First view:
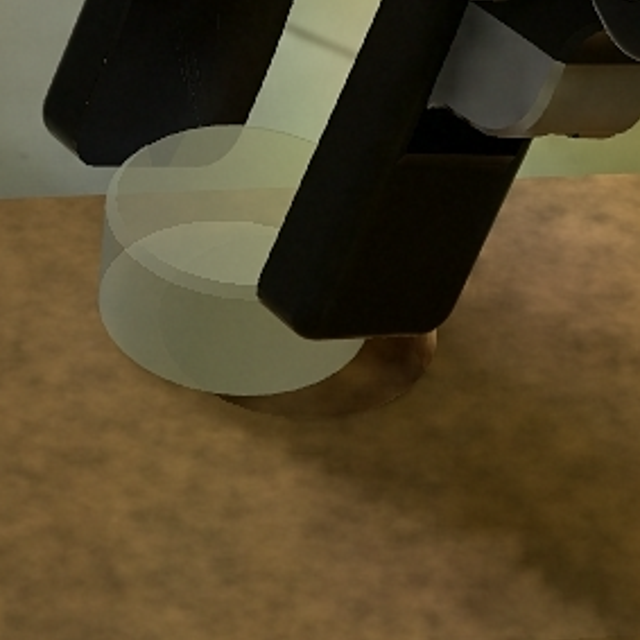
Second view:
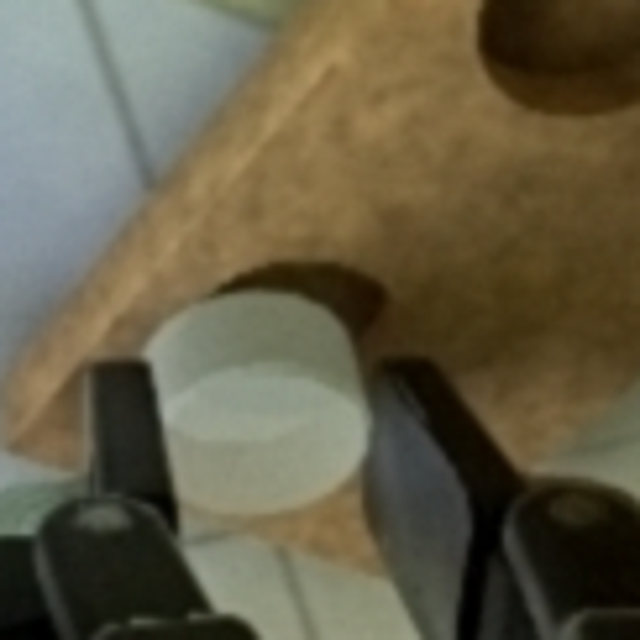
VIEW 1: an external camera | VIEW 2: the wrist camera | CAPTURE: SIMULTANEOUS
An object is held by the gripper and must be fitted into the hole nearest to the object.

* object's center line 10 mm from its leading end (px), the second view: (256, 430)
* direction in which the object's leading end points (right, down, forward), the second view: [-0.03, -0.66, 0.75]
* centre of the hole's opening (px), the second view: (288, 343)
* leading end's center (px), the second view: (245, 370)
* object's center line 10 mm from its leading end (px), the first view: (243, 227)
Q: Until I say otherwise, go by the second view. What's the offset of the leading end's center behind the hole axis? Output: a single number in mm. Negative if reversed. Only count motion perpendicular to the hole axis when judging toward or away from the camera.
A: 2.6
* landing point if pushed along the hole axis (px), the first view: (234, 310)
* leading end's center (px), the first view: (235, 305)
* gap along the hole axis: 0.7 mm
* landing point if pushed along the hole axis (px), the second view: (244, 366)
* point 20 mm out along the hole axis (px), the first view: (316, 167)
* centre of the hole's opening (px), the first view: (298, 323)
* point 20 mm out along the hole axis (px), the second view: (318, 469)
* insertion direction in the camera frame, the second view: [-0.04, -0.68, 0.73]
